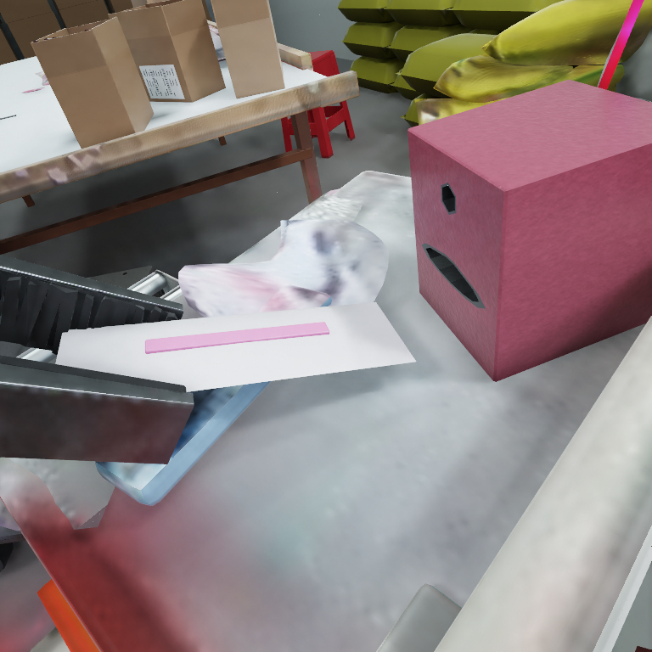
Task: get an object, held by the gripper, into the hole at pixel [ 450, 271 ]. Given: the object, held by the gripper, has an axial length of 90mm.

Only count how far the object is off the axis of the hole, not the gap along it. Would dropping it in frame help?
No

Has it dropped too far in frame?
Yes

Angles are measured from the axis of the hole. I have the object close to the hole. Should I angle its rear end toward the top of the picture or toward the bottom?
Bottom

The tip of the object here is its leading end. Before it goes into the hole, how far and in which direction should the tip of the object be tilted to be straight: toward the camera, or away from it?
10° toward the camera

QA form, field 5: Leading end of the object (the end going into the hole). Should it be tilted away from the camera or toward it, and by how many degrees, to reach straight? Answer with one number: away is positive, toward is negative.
-10°

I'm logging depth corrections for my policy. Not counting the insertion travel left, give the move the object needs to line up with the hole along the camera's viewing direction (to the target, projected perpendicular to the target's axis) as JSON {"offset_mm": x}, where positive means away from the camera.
{"offset_mm": -7.3}

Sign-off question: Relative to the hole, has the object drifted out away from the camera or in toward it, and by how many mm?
Out away from the camera, 7.3 mm

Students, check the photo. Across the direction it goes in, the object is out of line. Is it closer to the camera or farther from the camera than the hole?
Farther
